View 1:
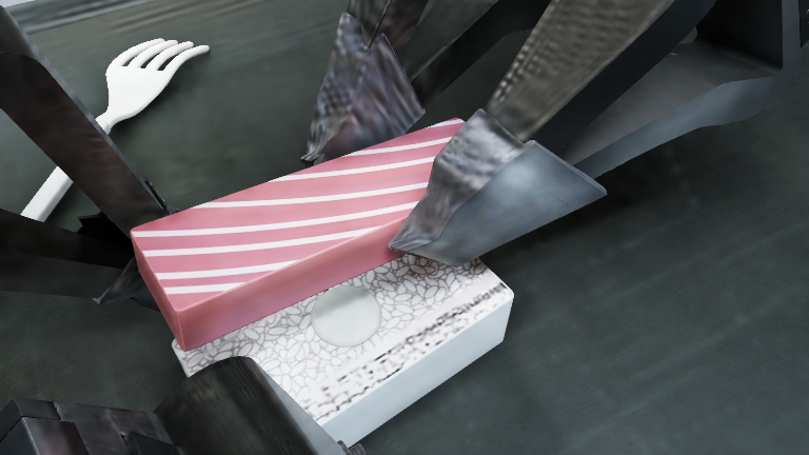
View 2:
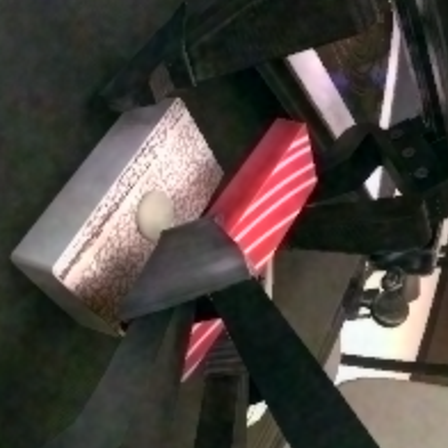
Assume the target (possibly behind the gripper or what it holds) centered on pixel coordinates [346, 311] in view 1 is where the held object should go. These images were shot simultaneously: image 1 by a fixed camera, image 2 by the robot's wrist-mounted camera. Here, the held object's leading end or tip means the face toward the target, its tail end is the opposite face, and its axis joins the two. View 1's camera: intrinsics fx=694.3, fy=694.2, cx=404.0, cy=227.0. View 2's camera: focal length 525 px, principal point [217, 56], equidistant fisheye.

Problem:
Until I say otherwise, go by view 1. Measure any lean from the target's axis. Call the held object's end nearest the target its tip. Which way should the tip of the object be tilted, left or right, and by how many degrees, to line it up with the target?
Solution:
Right, 2.0 degrees

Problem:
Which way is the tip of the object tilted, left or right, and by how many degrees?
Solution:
Left, 2.0 degrees

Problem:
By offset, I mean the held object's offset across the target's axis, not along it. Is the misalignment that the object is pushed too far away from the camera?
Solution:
Yes

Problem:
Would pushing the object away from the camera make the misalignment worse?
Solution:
Yes

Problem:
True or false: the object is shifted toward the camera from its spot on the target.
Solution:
False

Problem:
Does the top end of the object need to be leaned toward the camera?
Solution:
Yes

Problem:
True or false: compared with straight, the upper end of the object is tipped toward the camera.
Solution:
False

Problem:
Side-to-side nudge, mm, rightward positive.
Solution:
-0.9 mm

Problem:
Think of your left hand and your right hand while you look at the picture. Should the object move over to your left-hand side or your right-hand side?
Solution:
It should move over to the left-hand side.
